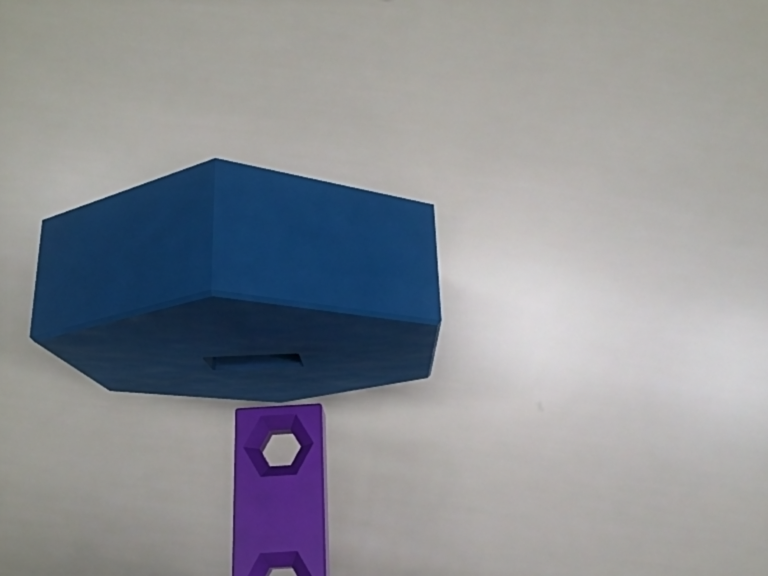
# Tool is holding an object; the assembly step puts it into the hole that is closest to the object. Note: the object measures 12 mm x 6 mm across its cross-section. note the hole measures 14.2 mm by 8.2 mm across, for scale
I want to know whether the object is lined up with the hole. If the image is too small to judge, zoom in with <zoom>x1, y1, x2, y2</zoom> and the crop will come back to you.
<zoom>20, 146, 450, 576</zoom>
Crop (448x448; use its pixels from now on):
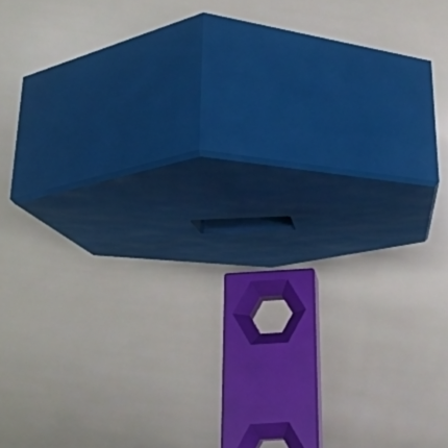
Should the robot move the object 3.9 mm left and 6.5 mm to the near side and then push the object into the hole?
Not yet. That move goes the wrong way. Swing the object's back end 4 deg to the far side, pivoting on its leading end. Shift the object 3.9 mm left and 6.5 mm to the far side. Then guide it straight in.
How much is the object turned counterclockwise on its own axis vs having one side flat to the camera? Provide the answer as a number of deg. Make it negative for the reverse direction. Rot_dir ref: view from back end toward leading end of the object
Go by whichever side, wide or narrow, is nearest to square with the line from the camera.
8
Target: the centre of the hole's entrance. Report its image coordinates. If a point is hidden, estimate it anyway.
(244, 225)
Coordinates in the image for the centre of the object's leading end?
(272, 276)
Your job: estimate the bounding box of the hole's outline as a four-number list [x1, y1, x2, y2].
[189, 216, 296, 233]
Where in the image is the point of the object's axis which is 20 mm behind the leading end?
(272, 430)
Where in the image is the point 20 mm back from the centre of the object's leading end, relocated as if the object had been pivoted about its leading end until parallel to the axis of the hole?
(272, 431)
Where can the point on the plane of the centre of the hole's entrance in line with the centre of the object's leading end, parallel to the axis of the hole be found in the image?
(272, 213)
